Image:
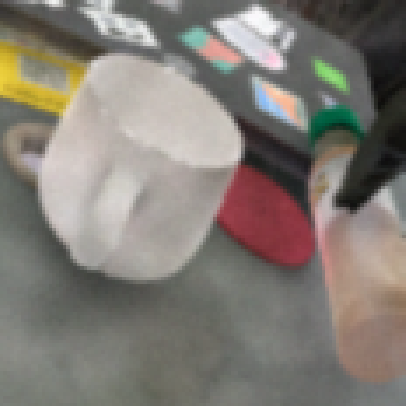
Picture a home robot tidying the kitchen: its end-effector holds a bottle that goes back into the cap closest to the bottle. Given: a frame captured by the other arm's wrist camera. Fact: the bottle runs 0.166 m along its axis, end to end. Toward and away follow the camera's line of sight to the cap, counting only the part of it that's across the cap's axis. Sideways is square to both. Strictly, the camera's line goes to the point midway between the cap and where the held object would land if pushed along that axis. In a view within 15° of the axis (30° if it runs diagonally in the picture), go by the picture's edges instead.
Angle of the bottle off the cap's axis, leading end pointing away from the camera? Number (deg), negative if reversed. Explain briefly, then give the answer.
If it were straight, the bottle would be seen about 44° from end-on
It's seen about 37° from end-on
Its tail end leans 44 - 37 = 7° closer to the camera, so its leading end points farther from the camera
So: +7
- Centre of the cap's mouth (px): (338, 146)
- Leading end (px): (337, 151)
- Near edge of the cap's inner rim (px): (333, 126)
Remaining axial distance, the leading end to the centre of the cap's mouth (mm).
Unclear from this far: roughly 0 to 65 mm. A closer look would settle it.
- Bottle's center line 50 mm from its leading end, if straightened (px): (351, 210)
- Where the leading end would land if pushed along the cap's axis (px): (333, 139)
